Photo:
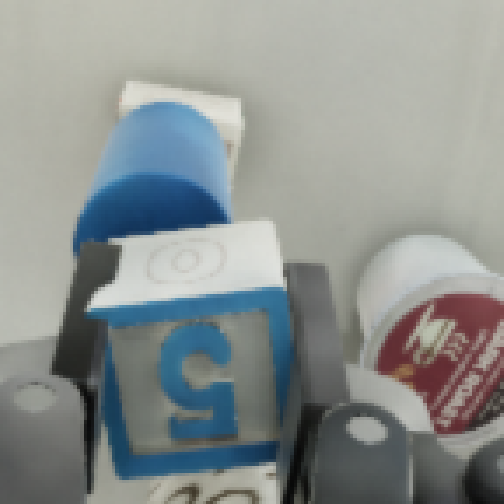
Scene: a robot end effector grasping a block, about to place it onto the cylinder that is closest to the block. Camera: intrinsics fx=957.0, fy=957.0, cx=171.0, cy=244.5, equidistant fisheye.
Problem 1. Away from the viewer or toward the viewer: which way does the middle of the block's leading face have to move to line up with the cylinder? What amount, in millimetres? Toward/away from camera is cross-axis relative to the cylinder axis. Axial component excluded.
7.7 mm toward
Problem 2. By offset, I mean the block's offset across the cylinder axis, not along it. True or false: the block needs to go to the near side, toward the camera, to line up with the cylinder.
True
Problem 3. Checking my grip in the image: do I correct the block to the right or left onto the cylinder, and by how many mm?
Left, 8.6 mm
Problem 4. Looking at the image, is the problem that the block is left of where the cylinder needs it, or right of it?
It's right of it.
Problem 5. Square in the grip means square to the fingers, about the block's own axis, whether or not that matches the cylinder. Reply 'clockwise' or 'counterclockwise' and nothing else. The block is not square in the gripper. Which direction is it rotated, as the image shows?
counterclockwise
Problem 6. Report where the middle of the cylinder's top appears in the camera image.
[154, 249]
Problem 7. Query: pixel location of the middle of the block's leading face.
[199, 307]
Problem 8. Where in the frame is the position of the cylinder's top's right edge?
[236, 254]
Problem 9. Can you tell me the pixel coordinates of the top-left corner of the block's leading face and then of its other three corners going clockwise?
[103, 239], [273, 218], [290, 372], [130, 390]
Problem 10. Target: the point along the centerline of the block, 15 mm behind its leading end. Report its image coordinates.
[199, 347]
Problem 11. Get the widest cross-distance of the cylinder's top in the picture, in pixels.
164
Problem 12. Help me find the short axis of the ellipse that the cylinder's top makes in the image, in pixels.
149
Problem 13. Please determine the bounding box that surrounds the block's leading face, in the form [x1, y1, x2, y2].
[103, 218, 290, 390]
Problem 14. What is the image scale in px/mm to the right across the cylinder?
5.6
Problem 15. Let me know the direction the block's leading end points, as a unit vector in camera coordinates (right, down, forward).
[0.03, -0.36, 0.93]
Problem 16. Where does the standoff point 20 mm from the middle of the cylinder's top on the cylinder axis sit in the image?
[148, 295]
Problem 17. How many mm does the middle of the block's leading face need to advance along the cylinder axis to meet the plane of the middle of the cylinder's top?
7.1 mm
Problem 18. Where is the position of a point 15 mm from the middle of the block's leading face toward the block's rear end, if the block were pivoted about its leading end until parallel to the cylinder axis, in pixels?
[199, 346]
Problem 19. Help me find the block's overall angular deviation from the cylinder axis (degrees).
0
